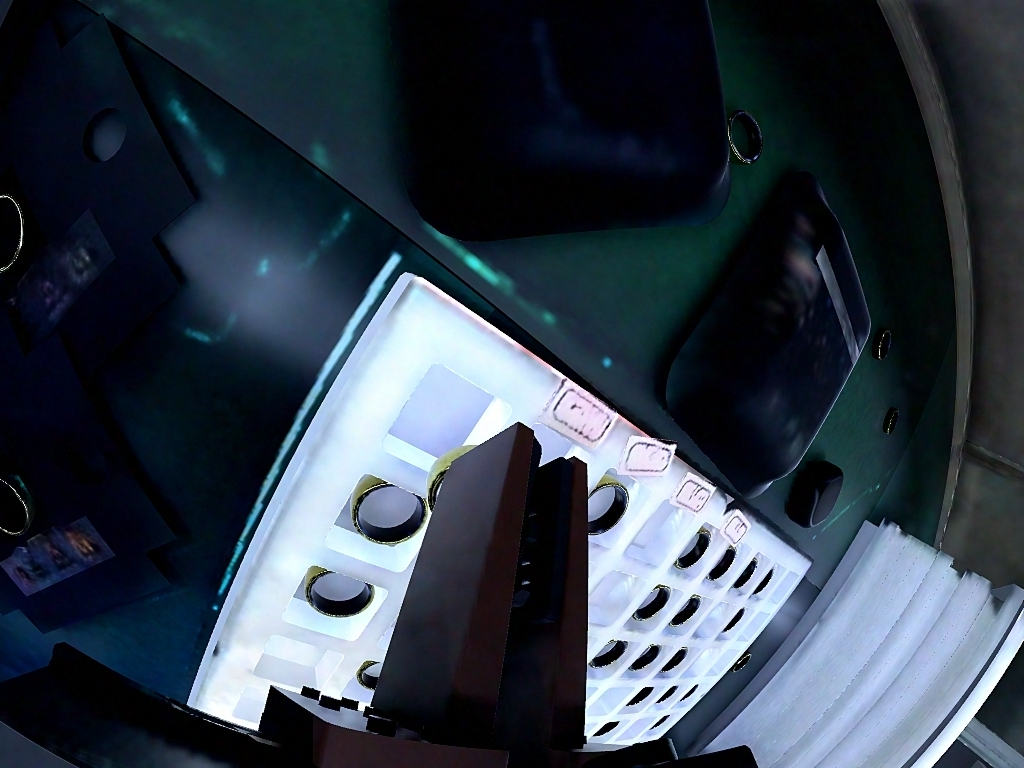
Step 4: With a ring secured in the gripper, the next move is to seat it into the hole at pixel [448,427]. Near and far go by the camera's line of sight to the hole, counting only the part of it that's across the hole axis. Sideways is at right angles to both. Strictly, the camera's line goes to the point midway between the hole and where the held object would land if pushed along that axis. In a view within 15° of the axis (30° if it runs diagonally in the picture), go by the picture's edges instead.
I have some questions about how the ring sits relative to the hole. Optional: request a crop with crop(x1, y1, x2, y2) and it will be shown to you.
crop(310, 280, 630, 600)
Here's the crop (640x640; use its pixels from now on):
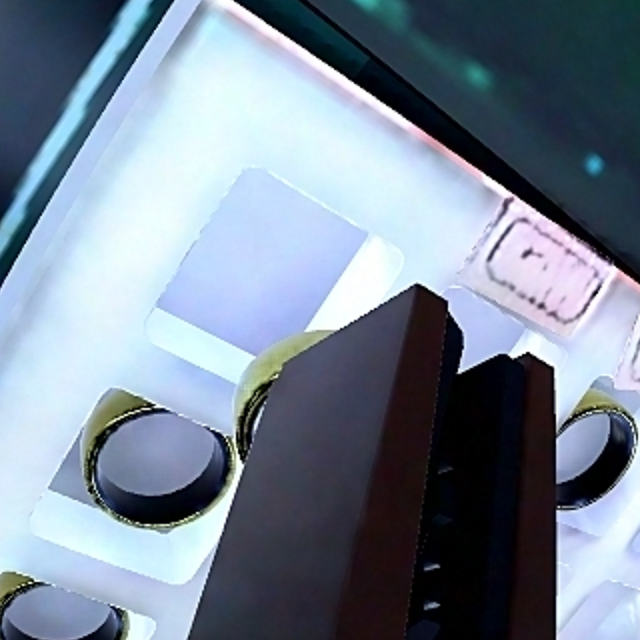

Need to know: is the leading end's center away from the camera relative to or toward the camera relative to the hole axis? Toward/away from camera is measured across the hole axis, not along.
Away

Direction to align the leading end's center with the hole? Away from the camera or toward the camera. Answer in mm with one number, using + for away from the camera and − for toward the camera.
-12

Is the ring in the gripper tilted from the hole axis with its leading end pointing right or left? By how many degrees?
Right, 10°

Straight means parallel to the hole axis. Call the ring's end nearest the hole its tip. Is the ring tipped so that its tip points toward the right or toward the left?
Its tip points toward the right.

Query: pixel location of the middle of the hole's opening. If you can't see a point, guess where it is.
(276, 295)

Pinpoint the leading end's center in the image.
(319, 402)

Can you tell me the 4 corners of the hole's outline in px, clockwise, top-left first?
(248, 160), (408, 256), (303, 411), (139, 334)

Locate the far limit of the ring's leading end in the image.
(356, 459)

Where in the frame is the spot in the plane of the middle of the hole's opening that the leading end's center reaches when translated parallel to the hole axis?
(300, 371)
